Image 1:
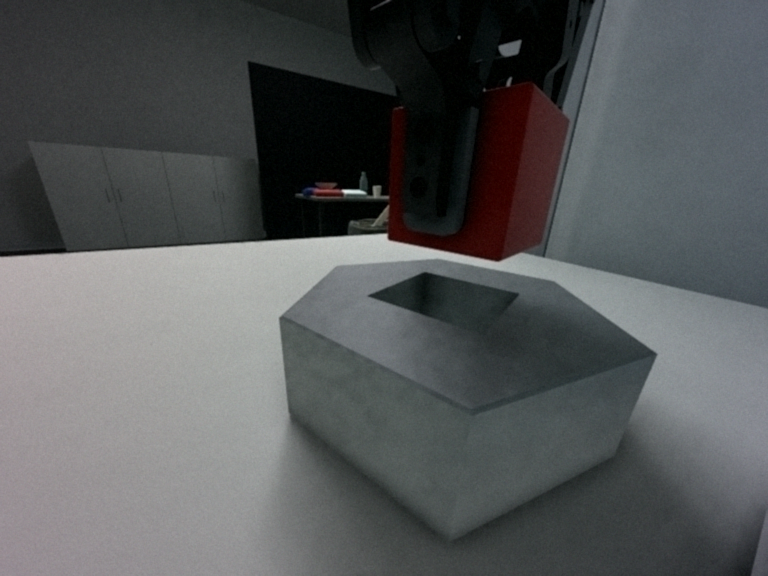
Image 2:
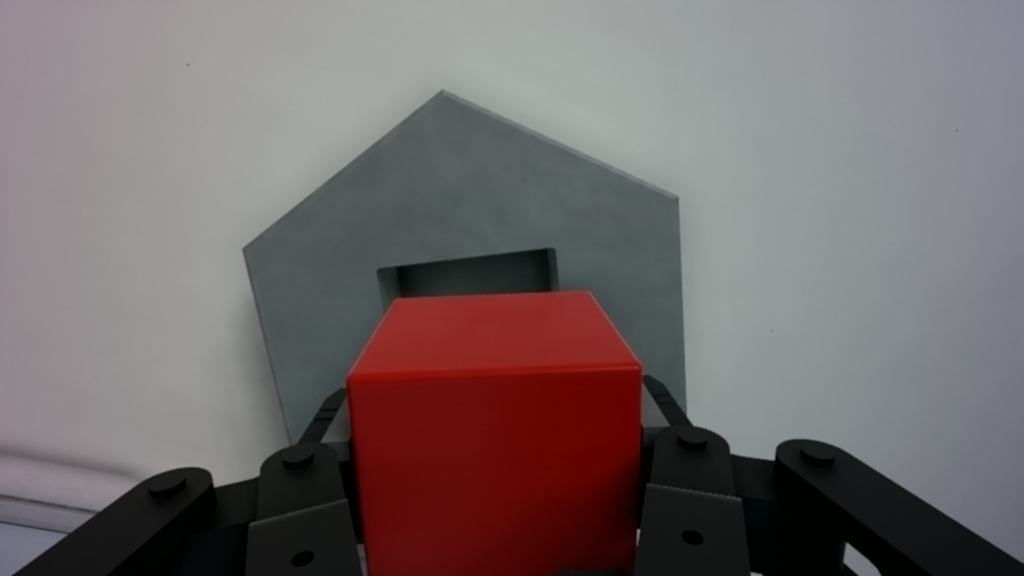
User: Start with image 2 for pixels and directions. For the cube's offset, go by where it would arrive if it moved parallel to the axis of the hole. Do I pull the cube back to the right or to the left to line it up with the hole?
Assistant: left
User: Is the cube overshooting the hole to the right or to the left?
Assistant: right
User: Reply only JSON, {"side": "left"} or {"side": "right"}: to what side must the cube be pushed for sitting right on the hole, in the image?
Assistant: {"side": "left"}
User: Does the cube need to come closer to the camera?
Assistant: Yes.
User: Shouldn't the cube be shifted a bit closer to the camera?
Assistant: Yes
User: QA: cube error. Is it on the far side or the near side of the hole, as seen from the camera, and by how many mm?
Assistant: Far side, 3 mm
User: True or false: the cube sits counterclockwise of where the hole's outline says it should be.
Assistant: False.
